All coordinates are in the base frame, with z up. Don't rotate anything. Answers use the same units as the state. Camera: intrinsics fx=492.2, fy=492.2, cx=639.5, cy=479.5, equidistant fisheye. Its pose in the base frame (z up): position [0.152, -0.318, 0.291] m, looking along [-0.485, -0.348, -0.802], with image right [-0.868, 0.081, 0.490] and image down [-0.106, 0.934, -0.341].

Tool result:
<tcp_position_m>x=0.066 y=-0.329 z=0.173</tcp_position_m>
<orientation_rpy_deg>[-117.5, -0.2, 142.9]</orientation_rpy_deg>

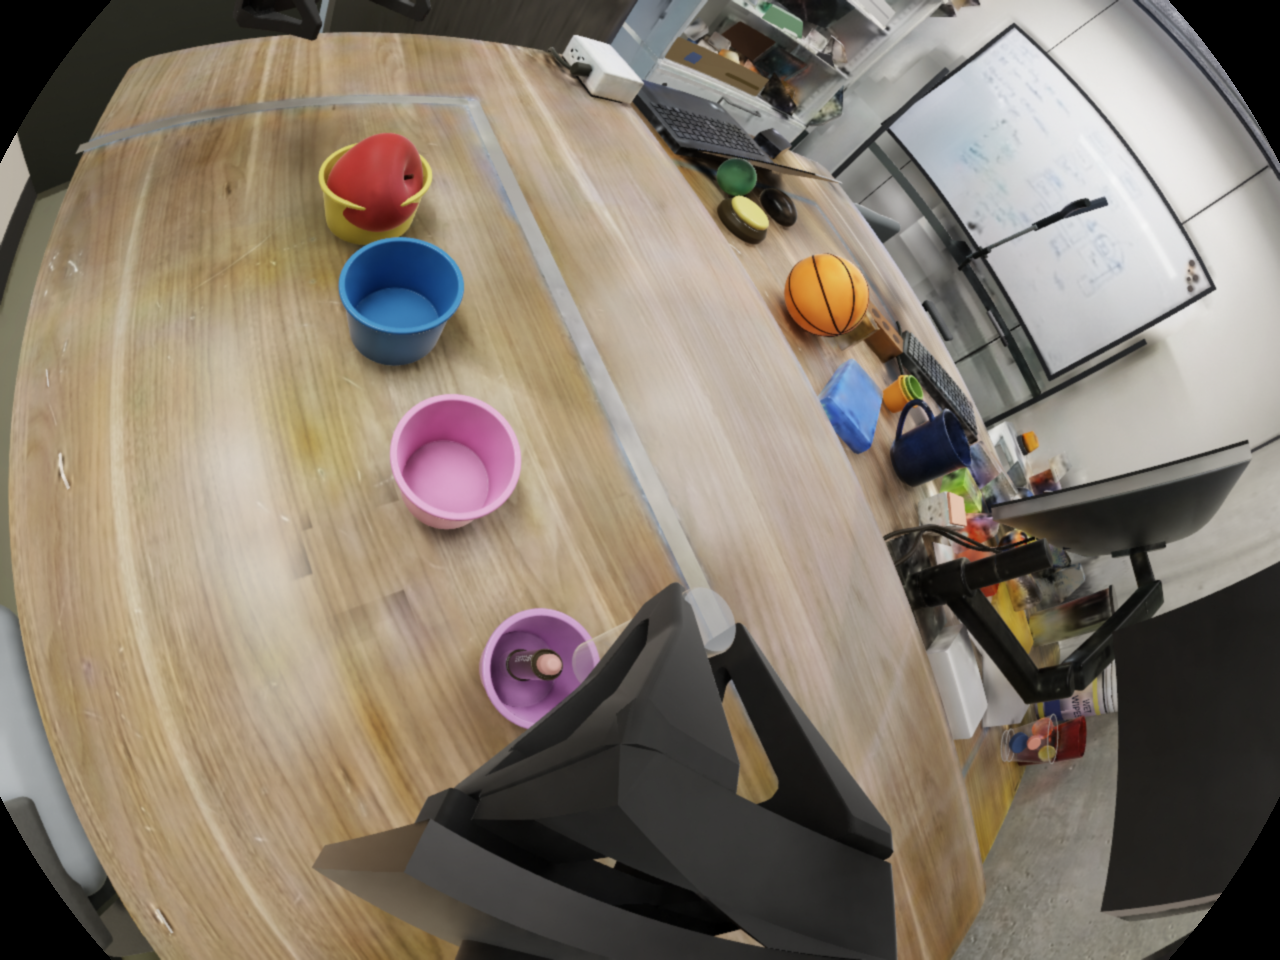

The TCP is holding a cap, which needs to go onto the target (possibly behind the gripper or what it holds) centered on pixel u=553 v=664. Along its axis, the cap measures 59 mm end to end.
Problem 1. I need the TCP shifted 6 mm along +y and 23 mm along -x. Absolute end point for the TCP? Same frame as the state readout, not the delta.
x=0.043 y=-0.323 z=0.173
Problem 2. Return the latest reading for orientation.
[-117.5, -0.2, 142.9]
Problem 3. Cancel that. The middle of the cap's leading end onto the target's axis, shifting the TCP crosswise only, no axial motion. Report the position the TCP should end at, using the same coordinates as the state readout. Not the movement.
x=0.063 y=-0.330 z=0.173
